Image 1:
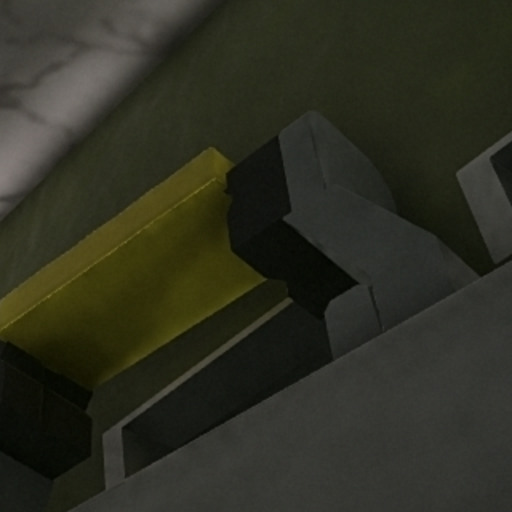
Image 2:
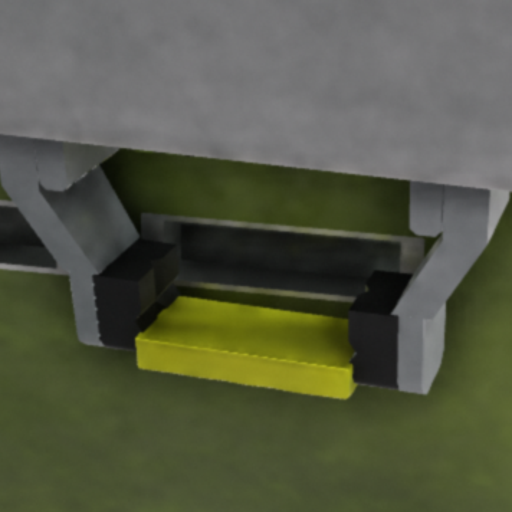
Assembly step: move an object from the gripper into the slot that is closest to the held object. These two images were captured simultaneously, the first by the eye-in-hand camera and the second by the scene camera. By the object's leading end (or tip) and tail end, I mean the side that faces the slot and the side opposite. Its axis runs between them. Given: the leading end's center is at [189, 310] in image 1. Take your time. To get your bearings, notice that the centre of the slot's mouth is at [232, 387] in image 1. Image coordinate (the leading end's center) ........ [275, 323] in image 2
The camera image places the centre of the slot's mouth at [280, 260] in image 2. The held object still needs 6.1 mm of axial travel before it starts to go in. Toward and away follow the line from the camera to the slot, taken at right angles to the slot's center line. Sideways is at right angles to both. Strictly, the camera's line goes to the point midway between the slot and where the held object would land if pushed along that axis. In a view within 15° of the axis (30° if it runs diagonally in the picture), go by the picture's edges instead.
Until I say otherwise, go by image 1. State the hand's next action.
Swing the object's tail end 8 degrees toward the bottom of the picture, pivoting on its leading end. Shift the object 7.5 mm toward the bottom of the picture and 8.5 mm nearer to the camera. Then guide it straight in.

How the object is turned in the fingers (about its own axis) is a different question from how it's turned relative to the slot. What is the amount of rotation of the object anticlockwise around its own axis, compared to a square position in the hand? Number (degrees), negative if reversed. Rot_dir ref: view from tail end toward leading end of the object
0
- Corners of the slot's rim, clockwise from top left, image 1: [121, 427], [349, 260], [372, 337], [126, 502]
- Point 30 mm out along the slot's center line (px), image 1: [62, 313]
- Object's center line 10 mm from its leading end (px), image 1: [142, 277]
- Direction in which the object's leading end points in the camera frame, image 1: [0.70, 0.54, 0.46]
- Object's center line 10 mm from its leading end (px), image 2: [257, 346]
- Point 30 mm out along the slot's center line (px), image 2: [244, 317]
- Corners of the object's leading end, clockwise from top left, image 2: [176, 295], [377, 322], [377, 353], [178, 324]
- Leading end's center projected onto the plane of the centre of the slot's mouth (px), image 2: [282, 312]
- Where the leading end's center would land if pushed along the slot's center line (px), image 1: [219, 325]

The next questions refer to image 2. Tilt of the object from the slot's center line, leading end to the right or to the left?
Right

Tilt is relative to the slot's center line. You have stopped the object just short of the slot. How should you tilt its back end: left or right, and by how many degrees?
Right, 4°

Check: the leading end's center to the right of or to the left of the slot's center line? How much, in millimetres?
5.7 mm right
